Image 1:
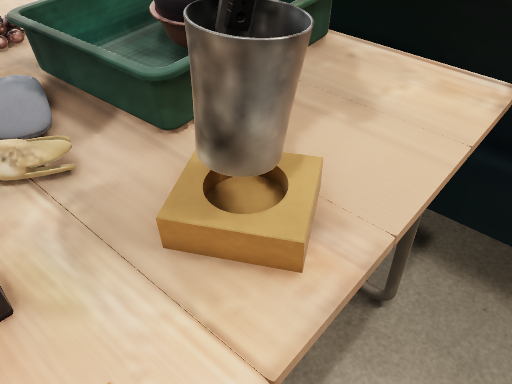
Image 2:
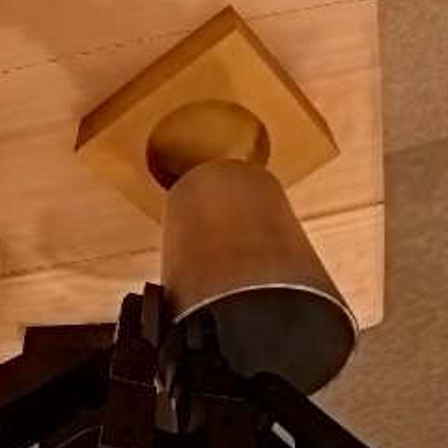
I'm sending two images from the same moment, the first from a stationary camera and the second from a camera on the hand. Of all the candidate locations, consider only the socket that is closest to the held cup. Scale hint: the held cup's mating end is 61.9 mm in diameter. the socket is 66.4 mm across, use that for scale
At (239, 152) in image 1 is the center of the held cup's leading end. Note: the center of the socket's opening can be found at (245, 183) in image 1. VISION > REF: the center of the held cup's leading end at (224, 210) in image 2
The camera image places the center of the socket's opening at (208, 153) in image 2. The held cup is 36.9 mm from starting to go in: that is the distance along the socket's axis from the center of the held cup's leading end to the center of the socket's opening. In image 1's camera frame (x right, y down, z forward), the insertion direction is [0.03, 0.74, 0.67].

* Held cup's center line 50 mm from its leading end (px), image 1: (243, 87)
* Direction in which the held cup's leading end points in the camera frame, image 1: [-0.08, 0.77, 0.63]
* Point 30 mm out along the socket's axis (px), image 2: (212, 189)
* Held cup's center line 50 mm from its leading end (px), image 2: (239, 279)
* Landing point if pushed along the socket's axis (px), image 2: (218, 164)
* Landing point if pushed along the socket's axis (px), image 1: (241, 191)
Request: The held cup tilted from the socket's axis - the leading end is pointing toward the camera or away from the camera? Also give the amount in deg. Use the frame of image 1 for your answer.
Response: Toward, 2°
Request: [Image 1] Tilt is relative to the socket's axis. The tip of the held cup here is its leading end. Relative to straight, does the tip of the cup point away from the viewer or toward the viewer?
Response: toward
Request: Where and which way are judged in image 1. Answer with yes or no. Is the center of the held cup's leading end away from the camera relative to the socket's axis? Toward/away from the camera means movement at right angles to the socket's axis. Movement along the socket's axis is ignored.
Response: No
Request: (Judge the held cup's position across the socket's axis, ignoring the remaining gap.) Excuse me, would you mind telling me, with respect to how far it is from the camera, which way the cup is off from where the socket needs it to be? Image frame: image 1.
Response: Too near the camera
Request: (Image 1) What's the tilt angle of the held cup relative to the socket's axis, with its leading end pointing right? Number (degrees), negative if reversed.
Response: -6
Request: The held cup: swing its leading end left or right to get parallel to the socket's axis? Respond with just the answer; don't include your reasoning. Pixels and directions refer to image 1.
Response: Right
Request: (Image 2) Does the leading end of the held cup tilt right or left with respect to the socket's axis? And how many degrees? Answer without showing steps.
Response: Left, 2°
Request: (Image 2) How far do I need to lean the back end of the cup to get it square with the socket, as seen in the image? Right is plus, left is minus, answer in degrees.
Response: -2°
